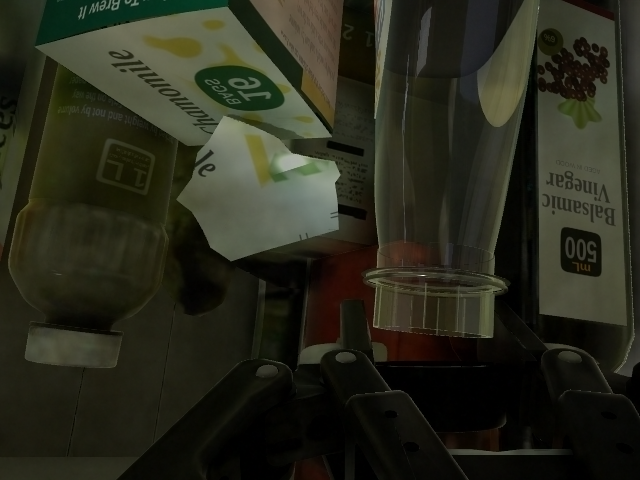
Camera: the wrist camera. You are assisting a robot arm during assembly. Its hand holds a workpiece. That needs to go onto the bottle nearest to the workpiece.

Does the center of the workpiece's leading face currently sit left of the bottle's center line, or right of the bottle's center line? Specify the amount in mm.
0 mm
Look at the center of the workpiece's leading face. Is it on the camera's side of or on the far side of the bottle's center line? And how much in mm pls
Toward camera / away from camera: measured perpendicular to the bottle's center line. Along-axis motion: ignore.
Can't tell exactly from this view: probably between 20 mm to the camera's side and 4 mm to the far side. A closer look or another angle would help.
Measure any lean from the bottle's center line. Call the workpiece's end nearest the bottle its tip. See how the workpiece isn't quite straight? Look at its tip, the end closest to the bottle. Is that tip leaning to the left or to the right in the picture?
Left
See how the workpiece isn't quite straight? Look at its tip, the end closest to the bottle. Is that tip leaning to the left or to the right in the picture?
Left
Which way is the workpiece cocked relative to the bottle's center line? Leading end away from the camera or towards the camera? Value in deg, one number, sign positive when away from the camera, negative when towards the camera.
-2
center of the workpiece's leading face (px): x=430, y=363
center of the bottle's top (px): x=430, y=332
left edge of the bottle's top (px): x=372, y=326
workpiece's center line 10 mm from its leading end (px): x=431, y=399
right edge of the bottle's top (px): x=491, y=337
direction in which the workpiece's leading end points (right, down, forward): [0.00, -0.98, 0.19]
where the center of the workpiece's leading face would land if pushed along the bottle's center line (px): x=432, y=331
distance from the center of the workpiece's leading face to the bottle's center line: 2 mm
